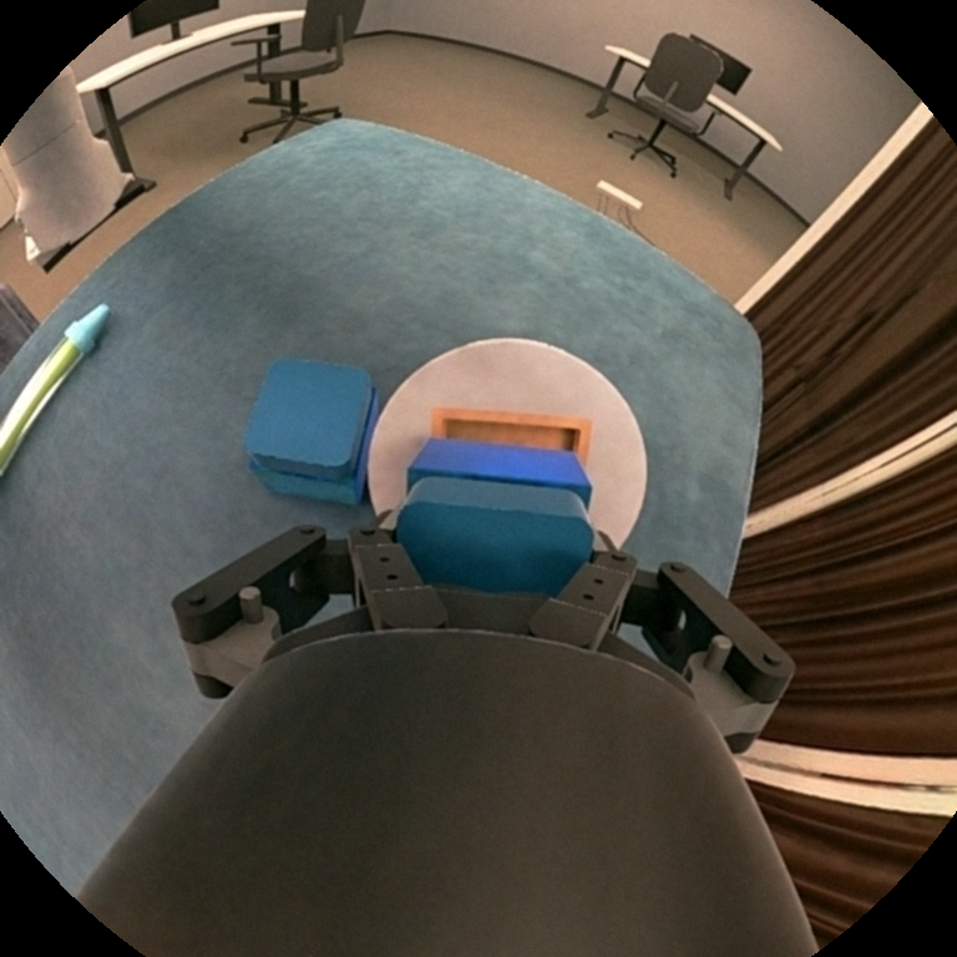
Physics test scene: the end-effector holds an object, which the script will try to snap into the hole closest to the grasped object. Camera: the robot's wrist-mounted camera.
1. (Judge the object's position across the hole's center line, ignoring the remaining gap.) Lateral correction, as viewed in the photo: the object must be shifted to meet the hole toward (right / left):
Right
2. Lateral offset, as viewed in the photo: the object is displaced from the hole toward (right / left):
Left
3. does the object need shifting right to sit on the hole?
yes
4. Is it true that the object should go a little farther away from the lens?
No
